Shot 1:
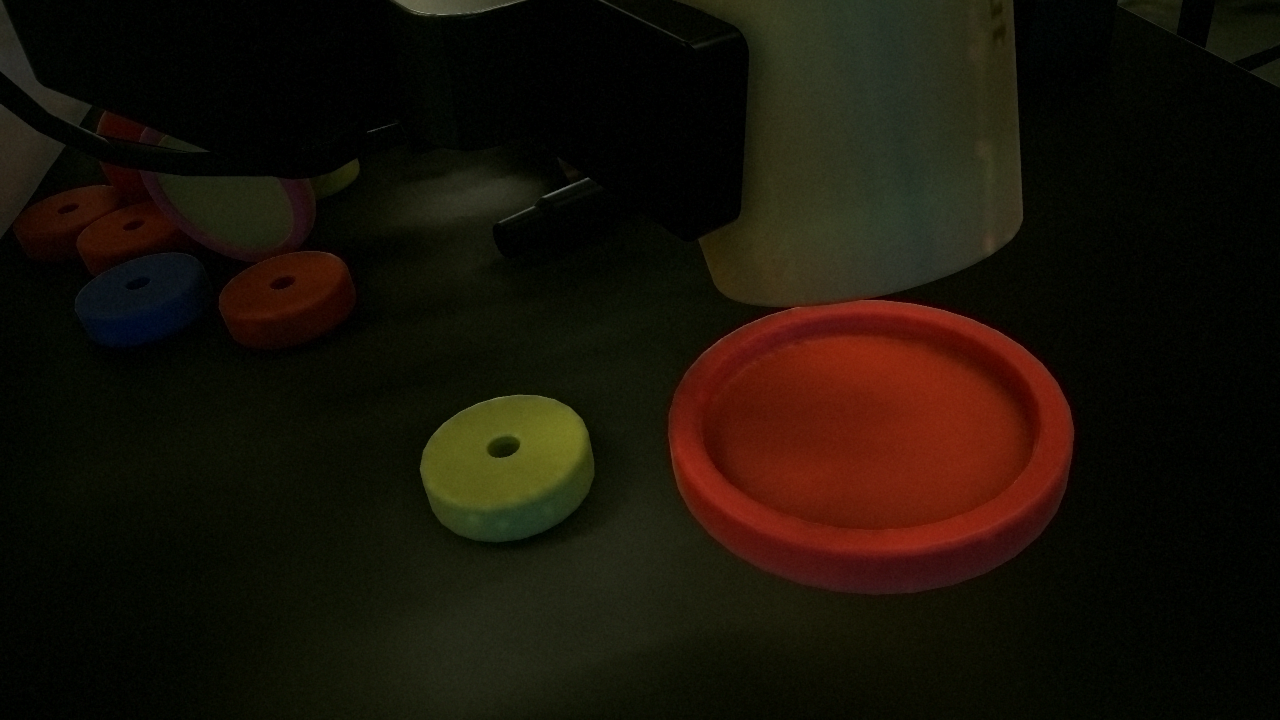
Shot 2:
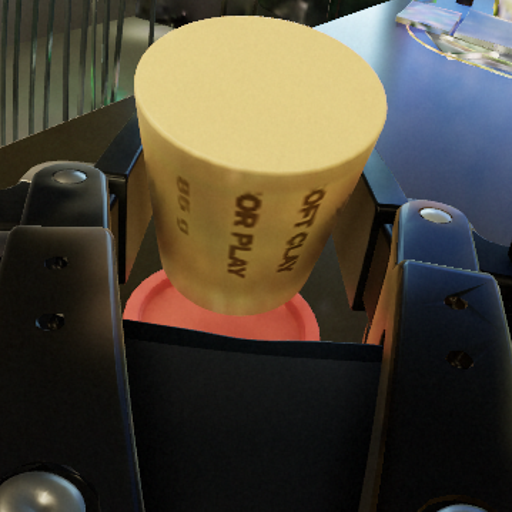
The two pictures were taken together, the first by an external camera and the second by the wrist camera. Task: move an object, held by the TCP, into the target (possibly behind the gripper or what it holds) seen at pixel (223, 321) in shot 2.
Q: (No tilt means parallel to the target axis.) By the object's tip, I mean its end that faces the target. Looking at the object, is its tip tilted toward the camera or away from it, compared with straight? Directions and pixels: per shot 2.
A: away
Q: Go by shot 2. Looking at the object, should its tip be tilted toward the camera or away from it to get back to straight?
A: toward
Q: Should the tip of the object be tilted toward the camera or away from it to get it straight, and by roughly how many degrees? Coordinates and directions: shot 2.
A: Toward the camera, 16.8°
